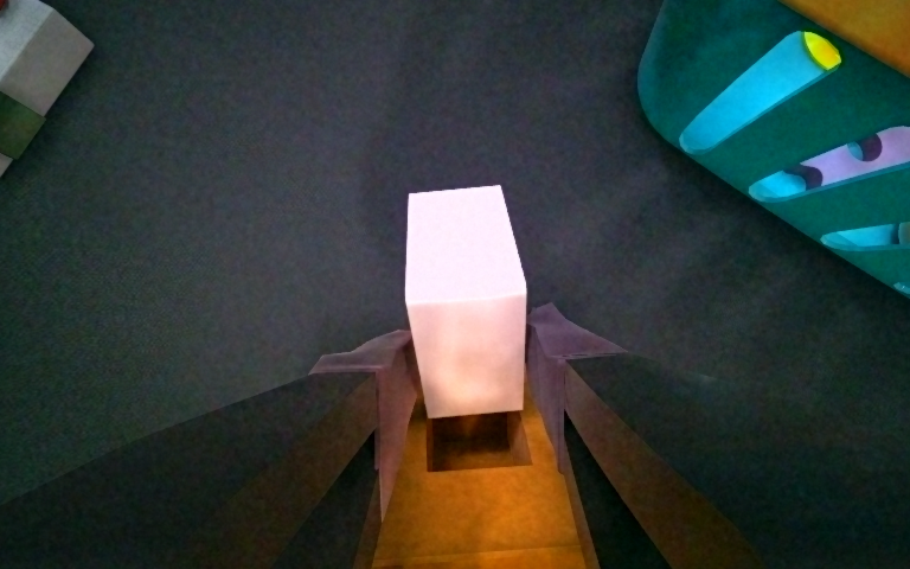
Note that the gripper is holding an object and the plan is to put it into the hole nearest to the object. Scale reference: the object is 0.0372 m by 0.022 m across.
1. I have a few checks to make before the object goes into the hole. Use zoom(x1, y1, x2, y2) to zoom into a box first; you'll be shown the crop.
zoom(260, 170, 640, 550)
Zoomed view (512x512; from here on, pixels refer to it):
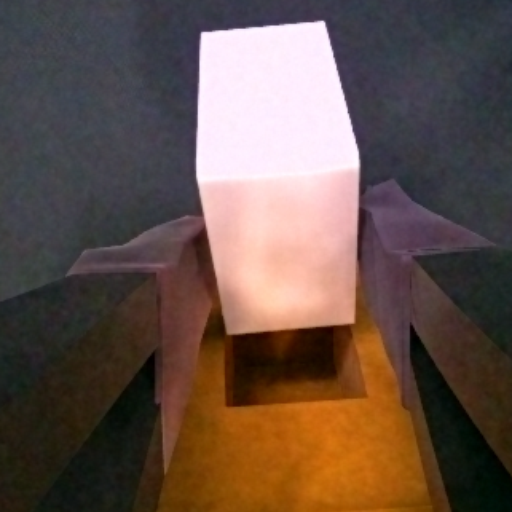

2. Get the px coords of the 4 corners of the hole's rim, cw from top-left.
[225, 279], [334, 272], [370, 397], [223, 407]

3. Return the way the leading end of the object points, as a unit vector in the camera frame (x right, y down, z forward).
[0.07, 0.76, 0.65]

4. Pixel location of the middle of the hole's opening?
[287, 329]

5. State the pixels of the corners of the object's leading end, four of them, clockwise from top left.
[225, 186], [326, 177], [355, 327], [227, 339]

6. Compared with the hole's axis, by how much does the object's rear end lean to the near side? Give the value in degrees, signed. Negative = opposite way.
20.7

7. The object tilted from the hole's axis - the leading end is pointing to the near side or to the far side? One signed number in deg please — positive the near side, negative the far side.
-20.7

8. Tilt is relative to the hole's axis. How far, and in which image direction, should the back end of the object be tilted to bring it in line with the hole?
1.6° to the right

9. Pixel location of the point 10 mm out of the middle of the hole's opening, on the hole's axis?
[285, 281]

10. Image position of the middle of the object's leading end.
[282, 249]

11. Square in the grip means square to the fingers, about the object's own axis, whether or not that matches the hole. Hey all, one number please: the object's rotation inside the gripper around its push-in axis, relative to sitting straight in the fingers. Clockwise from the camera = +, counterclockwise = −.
-4.0°

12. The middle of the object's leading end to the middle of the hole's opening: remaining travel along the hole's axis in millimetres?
11.7 mm

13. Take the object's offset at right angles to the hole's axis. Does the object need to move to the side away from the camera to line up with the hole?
No

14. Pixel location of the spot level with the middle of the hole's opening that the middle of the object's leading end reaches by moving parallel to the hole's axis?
[284, 302]

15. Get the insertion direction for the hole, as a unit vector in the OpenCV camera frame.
[0.05, 0.94, 0.34]
